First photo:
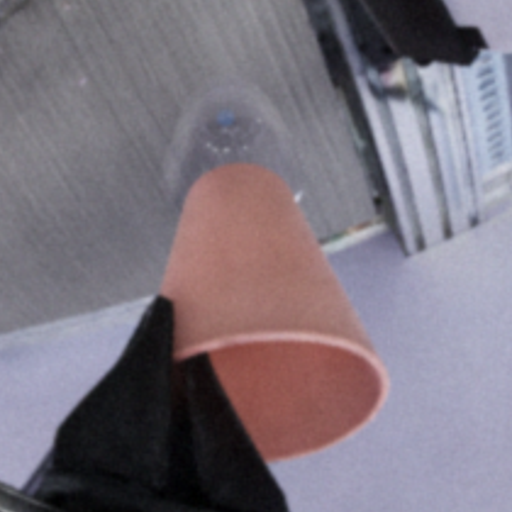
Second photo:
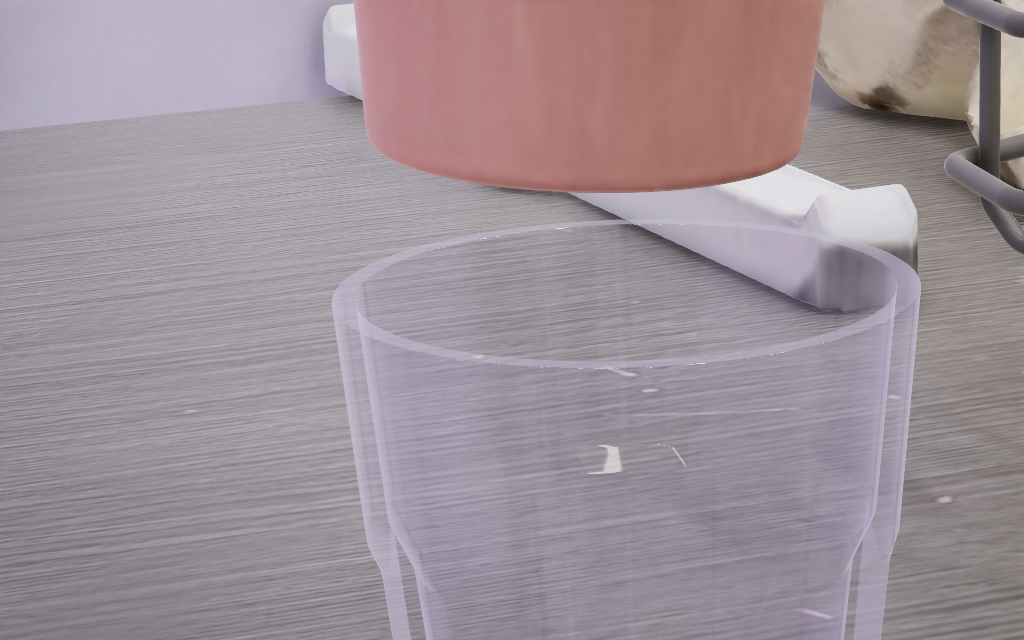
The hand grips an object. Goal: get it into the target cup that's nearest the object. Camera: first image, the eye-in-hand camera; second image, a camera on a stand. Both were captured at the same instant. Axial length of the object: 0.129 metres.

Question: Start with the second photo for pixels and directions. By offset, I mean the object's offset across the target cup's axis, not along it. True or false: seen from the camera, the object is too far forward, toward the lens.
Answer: True
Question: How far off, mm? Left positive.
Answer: 5 mm
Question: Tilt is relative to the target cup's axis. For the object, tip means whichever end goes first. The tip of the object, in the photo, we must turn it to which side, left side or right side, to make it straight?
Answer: right
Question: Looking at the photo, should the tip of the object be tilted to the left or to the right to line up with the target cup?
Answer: To the right.
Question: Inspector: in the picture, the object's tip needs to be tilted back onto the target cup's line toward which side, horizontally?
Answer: Right
